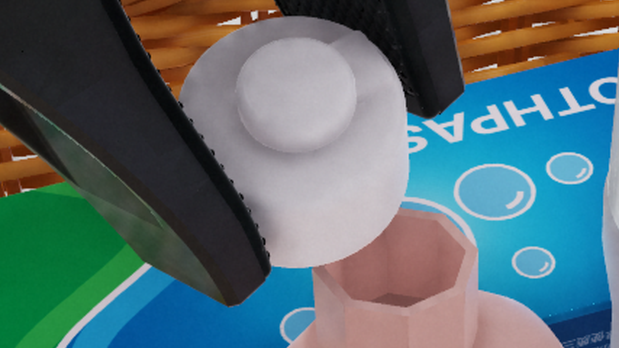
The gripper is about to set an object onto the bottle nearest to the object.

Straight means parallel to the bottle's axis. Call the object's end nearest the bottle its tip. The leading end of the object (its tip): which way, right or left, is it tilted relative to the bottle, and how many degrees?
Right, 2°
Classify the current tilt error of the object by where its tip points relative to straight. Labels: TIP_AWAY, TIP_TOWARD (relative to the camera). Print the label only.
TIP_AWAY
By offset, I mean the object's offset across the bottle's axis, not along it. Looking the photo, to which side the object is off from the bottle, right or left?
Left
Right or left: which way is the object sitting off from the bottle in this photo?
left
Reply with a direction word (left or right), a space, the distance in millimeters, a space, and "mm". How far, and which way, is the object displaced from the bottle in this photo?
left 11 mm
